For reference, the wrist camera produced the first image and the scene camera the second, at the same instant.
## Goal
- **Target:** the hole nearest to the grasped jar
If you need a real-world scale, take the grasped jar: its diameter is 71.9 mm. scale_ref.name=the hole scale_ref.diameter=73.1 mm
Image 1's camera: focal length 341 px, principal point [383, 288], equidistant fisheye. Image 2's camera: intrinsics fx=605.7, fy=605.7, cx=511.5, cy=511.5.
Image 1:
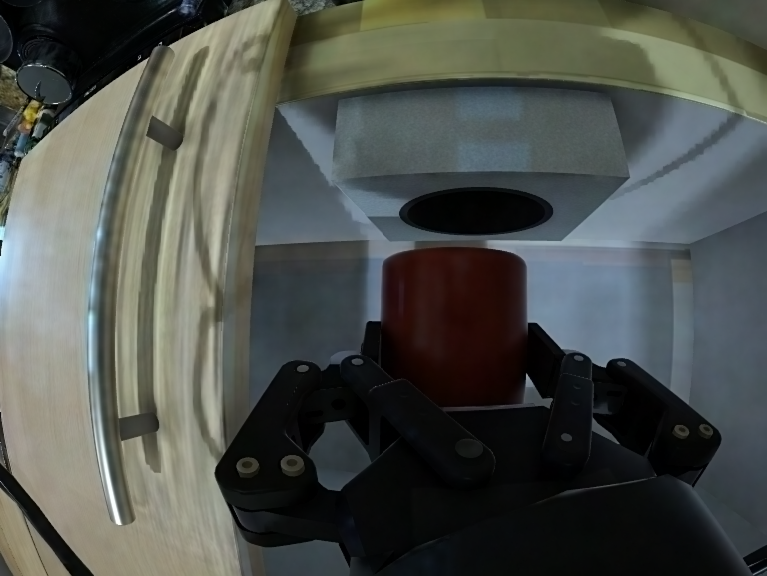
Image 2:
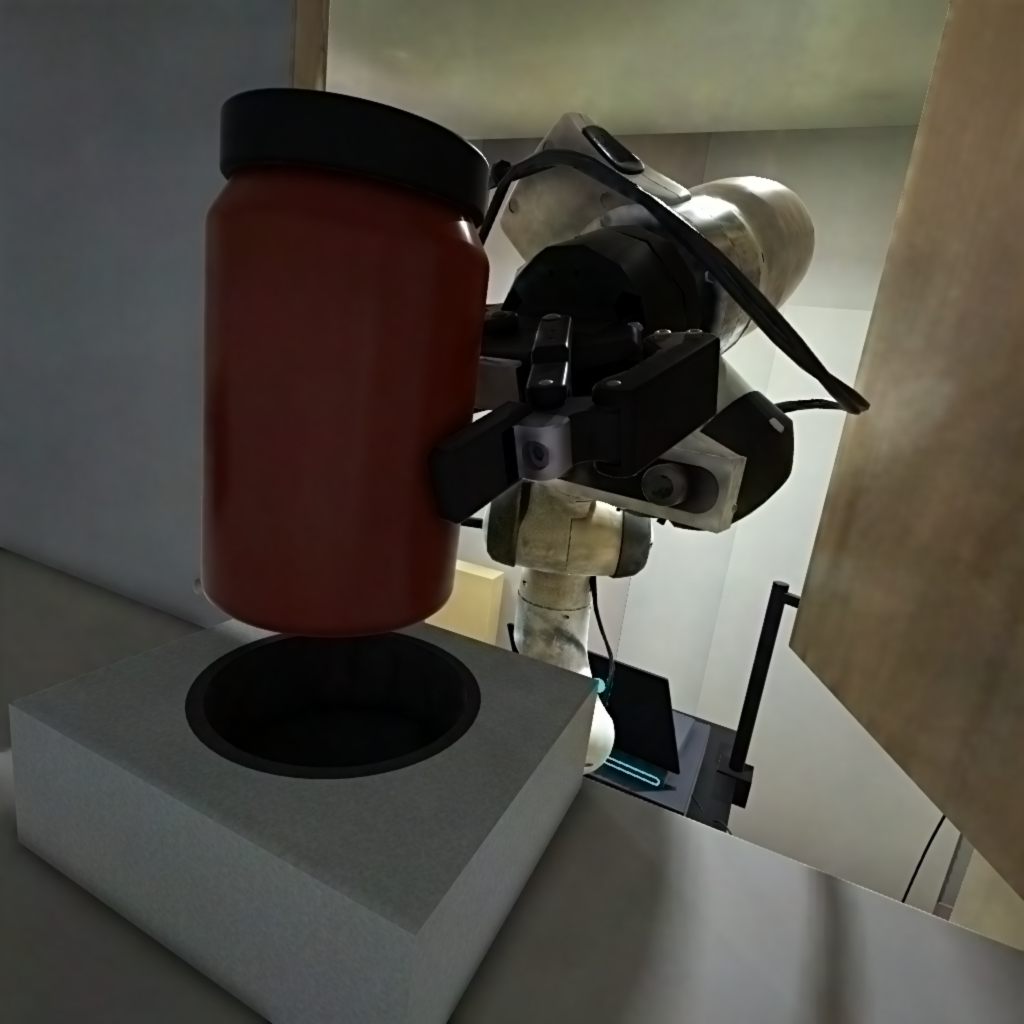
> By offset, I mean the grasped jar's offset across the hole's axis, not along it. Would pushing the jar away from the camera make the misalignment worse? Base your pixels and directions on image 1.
No

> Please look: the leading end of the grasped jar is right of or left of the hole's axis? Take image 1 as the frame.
left

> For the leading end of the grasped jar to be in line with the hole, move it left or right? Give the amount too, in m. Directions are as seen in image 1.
right, 0.0120 m

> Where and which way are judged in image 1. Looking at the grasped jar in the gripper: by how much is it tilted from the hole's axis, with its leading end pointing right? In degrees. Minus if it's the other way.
-0.3
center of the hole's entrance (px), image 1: [476, 216]
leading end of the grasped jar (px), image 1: [454, 260]
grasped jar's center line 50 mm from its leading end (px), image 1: [452, 362]
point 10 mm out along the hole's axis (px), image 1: [477, 234]
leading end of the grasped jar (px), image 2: [333, 589]
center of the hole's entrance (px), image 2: [342, 686]
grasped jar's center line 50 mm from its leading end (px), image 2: [344, 425]
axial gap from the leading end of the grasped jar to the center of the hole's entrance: 0.0249 m
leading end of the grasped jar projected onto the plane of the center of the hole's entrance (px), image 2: [328, 664]
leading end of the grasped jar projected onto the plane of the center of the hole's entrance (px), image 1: [453, 212]
